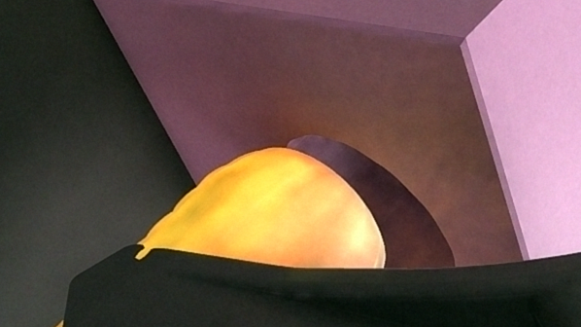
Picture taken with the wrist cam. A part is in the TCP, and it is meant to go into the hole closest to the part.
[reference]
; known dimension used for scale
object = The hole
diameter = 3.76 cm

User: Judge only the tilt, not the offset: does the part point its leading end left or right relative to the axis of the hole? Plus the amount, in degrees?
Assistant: 1° right

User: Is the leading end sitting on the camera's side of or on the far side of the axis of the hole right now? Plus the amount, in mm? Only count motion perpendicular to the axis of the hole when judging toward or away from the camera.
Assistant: 8.2 mm to the camera's side

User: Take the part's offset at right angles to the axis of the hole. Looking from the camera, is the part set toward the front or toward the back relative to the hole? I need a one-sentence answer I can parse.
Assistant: It is set toward the front.

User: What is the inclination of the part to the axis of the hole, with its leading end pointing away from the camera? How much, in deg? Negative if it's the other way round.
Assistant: -13

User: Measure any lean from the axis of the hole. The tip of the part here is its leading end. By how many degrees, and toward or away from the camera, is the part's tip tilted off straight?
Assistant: 13 degrees, toward the camera.
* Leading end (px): (343, 185)
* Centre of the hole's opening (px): (364, 219)
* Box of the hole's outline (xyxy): [283, 135, 455, 299]
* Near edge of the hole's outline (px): (402, 182)
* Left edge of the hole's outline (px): (286, 145)
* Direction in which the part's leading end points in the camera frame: [0.69, -0.67, 0.26]
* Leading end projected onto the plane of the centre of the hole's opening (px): (351, 177)
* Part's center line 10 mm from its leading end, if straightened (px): (304, 225)
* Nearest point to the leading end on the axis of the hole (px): (357, 227)
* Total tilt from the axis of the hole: 13°
